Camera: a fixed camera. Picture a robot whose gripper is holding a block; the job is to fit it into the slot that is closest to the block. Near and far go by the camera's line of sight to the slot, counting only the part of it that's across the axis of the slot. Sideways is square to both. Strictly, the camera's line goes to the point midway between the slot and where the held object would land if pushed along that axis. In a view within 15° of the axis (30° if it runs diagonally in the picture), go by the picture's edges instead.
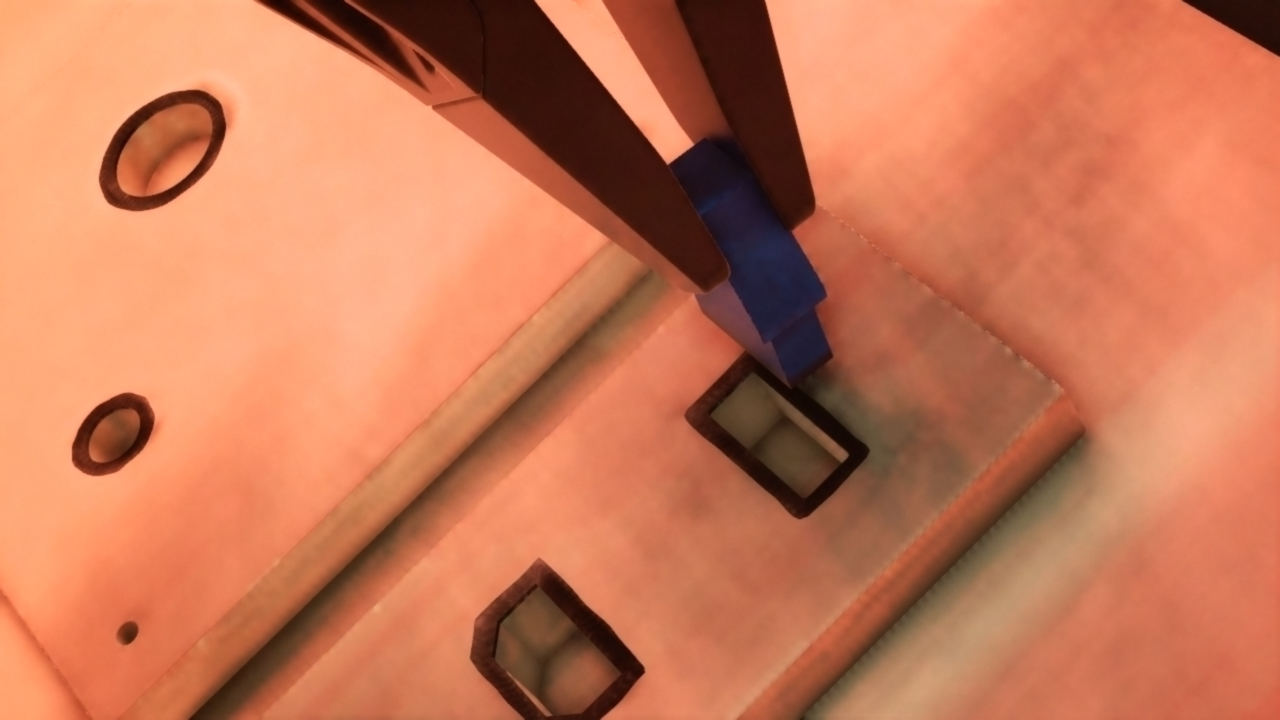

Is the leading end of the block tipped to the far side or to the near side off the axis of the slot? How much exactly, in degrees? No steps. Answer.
Near side, 3°
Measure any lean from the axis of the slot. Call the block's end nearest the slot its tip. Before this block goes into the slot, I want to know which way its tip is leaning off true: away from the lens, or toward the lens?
Toward the lens
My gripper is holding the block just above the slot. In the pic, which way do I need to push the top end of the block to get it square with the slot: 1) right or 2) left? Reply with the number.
2
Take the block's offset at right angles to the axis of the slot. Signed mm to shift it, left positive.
6 mm
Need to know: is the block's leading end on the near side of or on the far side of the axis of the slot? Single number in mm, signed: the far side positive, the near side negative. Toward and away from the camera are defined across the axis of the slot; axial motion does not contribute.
9
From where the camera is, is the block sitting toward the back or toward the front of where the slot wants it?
back
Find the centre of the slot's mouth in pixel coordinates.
x=776, y=433
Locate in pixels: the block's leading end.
x=766, y=334
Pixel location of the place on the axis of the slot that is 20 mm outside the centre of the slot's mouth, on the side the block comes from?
x=708, y=344
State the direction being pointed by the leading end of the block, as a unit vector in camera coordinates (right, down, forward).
[0.30, 0.64, 0.71]
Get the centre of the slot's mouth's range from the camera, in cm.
29.2 cm
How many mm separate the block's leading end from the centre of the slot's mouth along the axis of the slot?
5 mm
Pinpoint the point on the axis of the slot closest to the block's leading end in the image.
x=761, y=413
